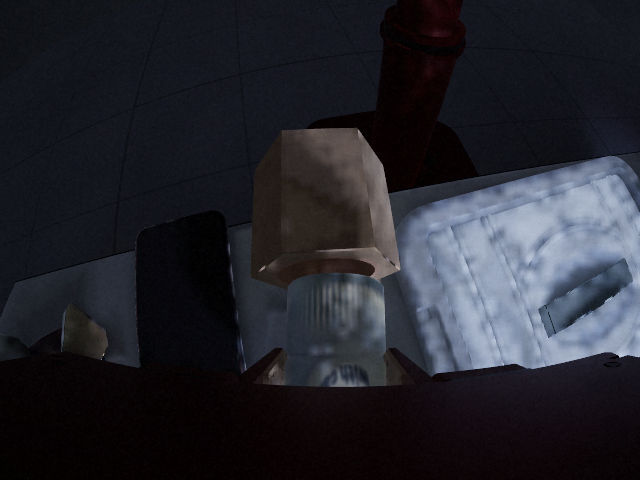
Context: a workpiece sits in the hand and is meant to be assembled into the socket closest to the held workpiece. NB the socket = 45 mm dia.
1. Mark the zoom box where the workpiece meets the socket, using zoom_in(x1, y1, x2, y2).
zoom_in(260, 190, 500, 430)
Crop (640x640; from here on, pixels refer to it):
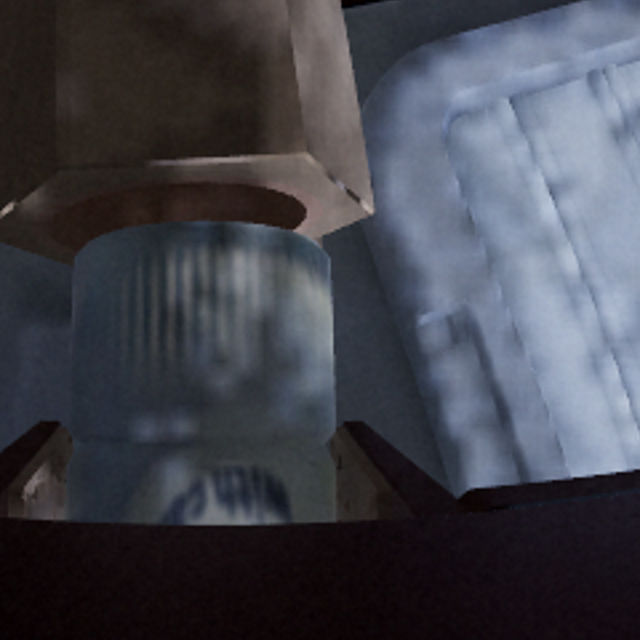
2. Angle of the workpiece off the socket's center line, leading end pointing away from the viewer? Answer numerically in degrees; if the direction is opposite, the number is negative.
0
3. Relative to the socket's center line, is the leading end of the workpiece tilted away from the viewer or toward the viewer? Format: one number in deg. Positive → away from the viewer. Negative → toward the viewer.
0
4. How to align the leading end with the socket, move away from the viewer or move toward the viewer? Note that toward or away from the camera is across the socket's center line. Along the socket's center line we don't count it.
away
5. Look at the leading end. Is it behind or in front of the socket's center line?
in front
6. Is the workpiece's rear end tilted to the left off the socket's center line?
yes
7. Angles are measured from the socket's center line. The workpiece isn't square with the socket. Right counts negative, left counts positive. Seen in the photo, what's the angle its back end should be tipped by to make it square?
-4°
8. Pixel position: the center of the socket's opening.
(177, 226)
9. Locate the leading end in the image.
(202, 254)
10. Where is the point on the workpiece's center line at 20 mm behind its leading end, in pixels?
(201, 374)
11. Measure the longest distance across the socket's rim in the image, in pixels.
260
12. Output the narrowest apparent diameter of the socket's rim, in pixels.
75
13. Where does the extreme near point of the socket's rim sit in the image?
(172, 183)
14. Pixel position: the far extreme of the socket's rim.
(181, 258)
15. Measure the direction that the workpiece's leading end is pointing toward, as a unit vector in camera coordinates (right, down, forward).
[0.01, -0.92, 0.39]
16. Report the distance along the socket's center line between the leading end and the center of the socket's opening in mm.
6.5 mm
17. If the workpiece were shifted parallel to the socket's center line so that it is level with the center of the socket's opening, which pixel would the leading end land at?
(199, 217)
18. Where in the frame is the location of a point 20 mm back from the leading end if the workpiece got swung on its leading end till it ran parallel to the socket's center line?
(210, 373)
